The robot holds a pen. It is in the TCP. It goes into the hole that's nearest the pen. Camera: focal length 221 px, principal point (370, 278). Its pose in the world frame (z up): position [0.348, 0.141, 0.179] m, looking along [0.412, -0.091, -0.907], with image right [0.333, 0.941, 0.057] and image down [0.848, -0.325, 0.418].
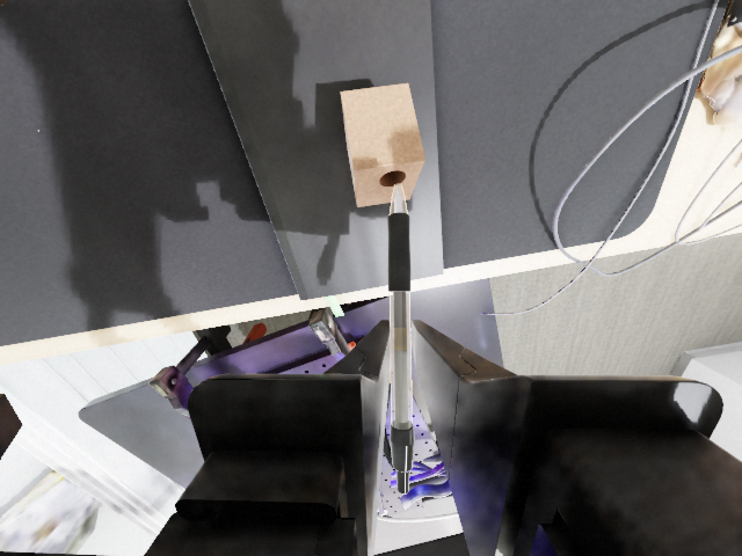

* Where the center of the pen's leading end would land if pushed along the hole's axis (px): (397, 182)
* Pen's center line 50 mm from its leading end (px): (399, 281)

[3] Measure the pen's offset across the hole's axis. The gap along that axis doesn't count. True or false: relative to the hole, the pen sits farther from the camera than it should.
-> True
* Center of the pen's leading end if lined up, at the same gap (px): (393, 181)

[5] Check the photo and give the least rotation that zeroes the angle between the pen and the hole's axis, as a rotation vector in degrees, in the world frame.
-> [-5, 0, 8]

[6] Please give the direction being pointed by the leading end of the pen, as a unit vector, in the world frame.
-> [-0.80, 0.31, -0.52]
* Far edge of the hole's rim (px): (394, 186)

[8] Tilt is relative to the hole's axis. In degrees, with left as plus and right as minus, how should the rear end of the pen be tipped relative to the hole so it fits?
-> -9.6°

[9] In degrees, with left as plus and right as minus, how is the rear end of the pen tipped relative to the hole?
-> +9.6°
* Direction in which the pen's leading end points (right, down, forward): [0.00, -0.99, 0.12]
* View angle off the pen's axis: 60.7°
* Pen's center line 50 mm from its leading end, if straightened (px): (417, 279)

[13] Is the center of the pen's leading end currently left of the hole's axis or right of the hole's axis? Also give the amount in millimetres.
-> Right, 2 mm

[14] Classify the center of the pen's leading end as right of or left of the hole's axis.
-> Right
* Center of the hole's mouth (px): (392, 179)
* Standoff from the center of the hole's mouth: 1 mm
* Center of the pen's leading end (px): (398, 185)
